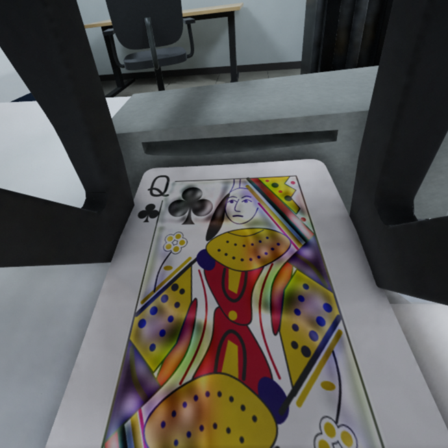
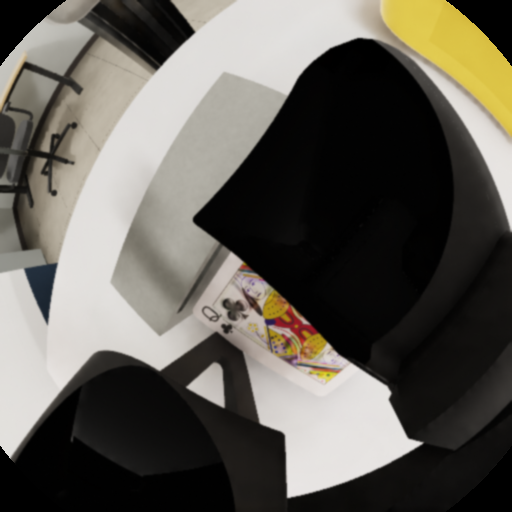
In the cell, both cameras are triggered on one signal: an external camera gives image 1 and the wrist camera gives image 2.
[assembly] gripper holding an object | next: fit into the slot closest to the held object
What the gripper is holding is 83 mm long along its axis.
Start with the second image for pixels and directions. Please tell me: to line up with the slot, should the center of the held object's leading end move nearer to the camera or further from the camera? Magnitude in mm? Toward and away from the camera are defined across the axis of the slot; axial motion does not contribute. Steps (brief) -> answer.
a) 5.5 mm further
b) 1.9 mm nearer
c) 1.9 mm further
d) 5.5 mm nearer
The second image: leading end at [219, 269], slot at [210, 261]
The first image: leading end at [228, 164], slot at [235, 144]
Let g be the gap along the axis, d the offset away from the second image's camera, and s the offset downward in the second image
s ≈ 0.3 mm
In the second image it looks 4.8 mm out along the axis: 0.96 g + 0.28 d = 4.8
In the first image it looks 5.9 mm out along the axis: 0.51 g + 0.78 d - 0.36 s = 5.9
Solving: g = 3.4 mm, d = 5.5 mm
So: d
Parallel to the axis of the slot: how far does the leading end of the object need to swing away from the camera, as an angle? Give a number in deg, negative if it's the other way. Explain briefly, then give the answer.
If it were straight, the object would be seen about 77° from end-on
It's seen about 84° from end-on
Its back end leans 84 - 77 = 7° further from the camera, so its leading end points nearer to the camera
So: 7
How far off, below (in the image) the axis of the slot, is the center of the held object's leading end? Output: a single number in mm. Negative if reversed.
0.3
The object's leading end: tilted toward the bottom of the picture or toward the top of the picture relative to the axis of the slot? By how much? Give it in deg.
Down, 2°
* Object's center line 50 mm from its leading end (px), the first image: [235, 379]
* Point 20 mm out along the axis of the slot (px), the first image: [239, 186]
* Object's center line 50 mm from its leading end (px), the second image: [310, 335]
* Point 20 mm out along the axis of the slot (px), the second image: [249, 292]
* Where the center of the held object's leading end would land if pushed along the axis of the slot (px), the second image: [213, 264]
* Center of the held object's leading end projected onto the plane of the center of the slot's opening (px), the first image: [228, 158]
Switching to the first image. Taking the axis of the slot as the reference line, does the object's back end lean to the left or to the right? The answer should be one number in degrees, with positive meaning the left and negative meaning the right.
1
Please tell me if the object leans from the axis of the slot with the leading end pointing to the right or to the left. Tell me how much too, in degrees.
Right, 1°
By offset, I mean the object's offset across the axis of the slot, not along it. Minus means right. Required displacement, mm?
-2.4 mm
